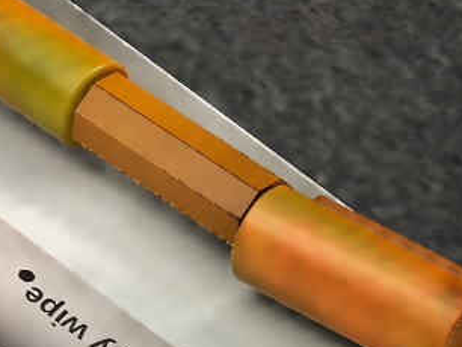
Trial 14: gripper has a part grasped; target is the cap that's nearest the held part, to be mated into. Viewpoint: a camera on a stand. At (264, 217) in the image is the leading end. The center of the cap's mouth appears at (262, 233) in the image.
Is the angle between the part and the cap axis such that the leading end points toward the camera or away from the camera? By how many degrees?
toward, 1°

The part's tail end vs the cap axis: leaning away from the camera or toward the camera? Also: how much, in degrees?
away, 1°

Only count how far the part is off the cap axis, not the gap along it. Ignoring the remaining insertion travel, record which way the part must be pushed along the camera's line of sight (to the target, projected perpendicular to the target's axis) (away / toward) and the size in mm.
Toward, 3 mm

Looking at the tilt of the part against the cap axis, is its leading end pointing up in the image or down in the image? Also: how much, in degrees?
down, 5°

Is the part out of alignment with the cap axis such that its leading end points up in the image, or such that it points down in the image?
down

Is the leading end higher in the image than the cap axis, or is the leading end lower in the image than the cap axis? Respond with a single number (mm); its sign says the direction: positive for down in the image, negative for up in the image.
-2

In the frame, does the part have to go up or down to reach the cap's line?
It has to go down in the frame.

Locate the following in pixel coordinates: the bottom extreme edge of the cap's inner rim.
(239, 275)

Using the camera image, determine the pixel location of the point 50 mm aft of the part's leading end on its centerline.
(38, 68)

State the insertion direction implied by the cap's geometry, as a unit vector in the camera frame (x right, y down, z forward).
[0.76, 0.39, -0.52]

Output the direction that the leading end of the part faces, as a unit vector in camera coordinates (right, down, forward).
[0.71, 0.46, -0.53]

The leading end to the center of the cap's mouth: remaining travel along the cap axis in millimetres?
2 mm
